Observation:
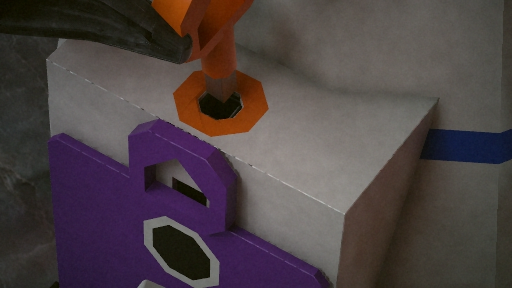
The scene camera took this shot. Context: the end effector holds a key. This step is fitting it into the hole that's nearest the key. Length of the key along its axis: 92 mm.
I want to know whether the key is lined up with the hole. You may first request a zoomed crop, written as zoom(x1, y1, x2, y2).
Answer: zoom(170, 0, 300, 130)
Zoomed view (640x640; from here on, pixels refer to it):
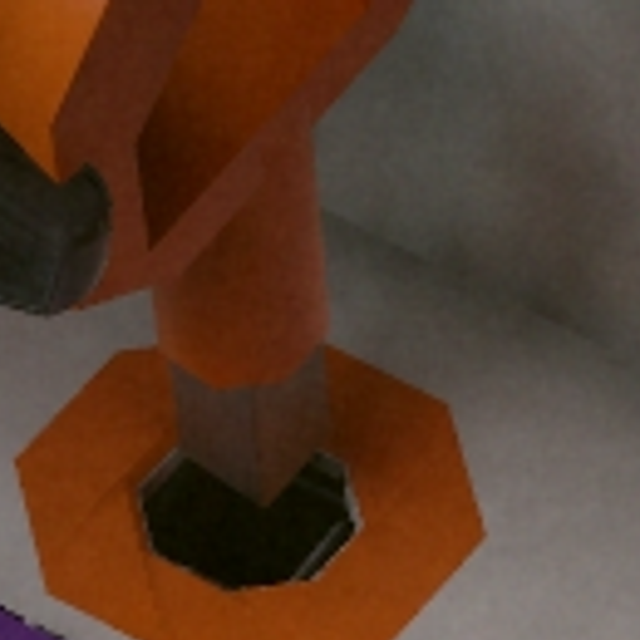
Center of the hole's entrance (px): (249, 498)
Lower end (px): (258, 459)
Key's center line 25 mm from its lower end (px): (238, 291)
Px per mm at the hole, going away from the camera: 10.2
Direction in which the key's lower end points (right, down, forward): [0.04, 0.44, 0.90]
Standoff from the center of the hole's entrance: 2.4 mm
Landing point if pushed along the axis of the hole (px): (257, 482)
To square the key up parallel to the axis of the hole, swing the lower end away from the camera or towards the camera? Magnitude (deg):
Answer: 15° towards
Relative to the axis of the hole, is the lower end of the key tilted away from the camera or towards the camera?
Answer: Away
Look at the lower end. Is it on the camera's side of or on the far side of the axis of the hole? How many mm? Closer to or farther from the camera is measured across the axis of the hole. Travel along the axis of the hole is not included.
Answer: 1.5 mm to the far side
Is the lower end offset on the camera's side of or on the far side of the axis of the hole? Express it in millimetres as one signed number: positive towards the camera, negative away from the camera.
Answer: -1.5
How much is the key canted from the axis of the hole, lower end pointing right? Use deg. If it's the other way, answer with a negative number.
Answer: 4
